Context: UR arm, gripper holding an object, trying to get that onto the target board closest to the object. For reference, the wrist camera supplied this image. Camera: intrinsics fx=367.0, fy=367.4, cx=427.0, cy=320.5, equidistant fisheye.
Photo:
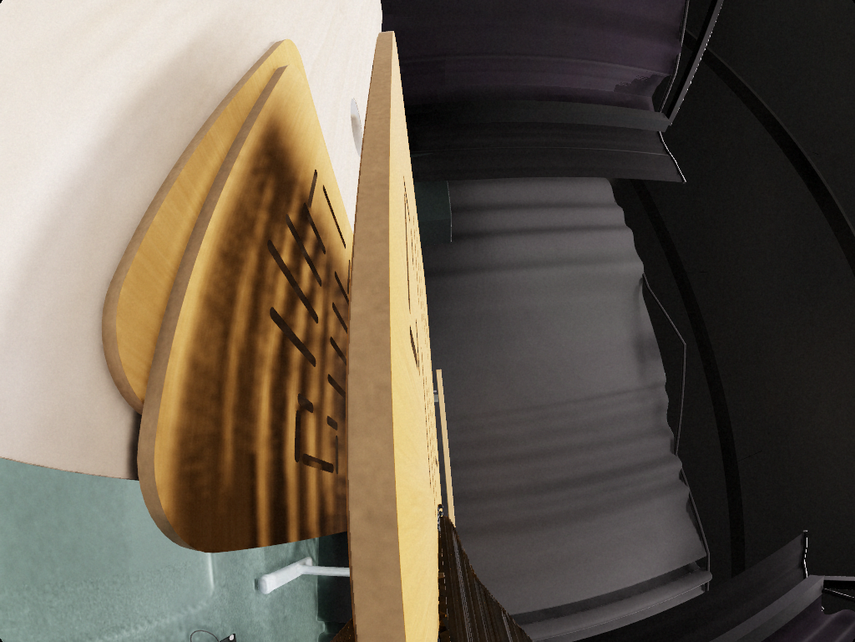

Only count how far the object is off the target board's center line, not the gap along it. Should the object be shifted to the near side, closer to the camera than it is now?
No
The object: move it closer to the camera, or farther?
Farther
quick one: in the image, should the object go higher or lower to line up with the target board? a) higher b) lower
a
